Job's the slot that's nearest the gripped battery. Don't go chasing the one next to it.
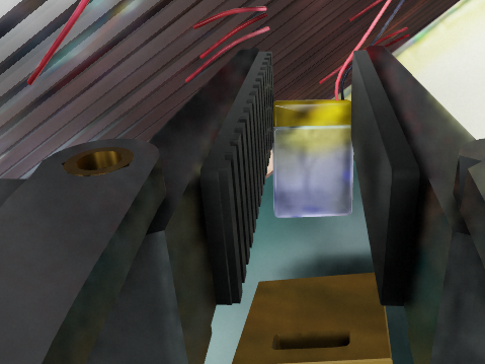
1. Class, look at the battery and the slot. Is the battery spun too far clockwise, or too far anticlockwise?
anticlockwise
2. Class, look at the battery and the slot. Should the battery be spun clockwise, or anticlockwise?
clockwise
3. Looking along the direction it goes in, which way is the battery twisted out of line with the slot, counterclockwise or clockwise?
It's twisted 11° counterclockwise out of line.
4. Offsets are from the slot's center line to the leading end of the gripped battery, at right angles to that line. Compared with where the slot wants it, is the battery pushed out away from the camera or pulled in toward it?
Pushed out
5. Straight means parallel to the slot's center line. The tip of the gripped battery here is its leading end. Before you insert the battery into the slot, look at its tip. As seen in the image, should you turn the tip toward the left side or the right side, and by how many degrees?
The right side, 8 degrees
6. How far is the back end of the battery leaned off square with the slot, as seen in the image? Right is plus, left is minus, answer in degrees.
8°
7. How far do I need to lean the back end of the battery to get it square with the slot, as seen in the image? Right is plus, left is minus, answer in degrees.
-8°
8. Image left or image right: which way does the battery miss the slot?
Image right
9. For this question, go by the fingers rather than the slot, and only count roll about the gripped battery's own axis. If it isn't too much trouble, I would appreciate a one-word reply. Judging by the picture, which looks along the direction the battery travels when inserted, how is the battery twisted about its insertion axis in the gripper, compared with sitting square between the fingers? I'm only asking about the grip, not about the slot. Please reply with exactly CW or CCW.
CCW
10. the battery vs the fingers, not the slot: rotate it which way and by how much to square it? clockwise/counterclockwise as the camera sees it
clockwise, 7°
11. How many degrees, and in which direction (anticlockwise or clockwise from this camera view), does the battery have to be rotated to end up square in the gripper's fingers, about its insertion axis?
7°, clockwise
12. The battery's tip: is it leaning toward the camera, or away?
toward
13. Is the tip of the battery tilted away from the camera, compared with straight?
No
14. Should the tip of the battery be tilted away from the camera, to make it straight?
Yes
